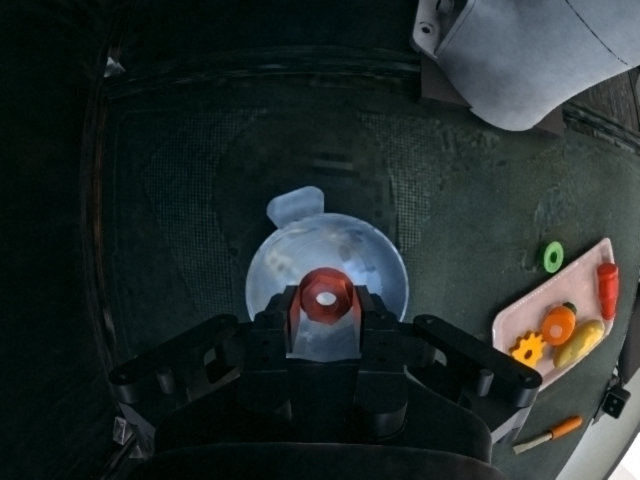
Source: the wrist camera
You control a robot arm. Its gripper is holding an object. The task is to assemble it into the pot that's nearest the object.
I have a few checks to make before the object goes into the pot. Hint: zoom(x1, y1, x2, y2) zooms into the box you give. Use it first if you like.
zoom(90, 70, 440, 420)
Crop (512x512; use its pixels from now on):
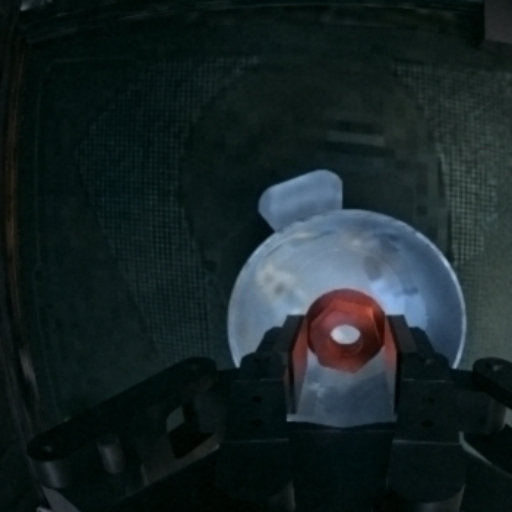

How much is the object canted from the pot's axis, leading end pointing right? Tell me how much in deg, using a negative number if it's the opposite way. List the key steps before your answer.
Leading end at (345, 328)
10 mm back along its center line: (345, 338)
If it were straight, that would be at (345, 337)
The difference has a component of 0.7 px left
At about 2.72 px/mm, that's 0.7 / 2.72 = 0.3 mm
Its back end leans asin(0.3 / 10) = 2° that way, so its leading end points right
So: 2

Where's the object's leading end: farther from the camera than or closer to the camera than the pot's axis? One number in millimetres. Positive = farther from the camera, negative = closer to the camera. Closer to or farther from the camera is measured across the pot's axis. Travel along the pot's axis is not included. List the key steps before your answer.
Leading end at (345, 328), pot at (347, 333)
Gap along the axis ≈ 31.0 mm
Pushed straight in, it lands at (344, 308)
Its miss has a component of 24.4 px closer to the camera
Scale that way ≈ 2.05 px/mm
Offset = 24.4 / 2.05 = 11.9 mm
So: -11.9

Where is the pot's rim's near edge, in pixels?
(340, 213)

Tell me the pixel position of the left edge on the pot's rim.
(231, 337)

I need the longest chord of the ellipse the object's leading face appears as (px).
85 px

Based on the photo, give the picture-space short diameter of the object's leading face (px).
78 px

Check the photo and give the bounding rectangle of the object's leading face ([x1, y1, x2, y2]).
[303, 288, 387, 366]

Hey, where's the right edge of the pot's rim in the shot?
(462, 324)

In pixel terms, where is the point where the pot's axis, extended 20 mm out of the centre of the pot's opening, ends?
(348, 347)
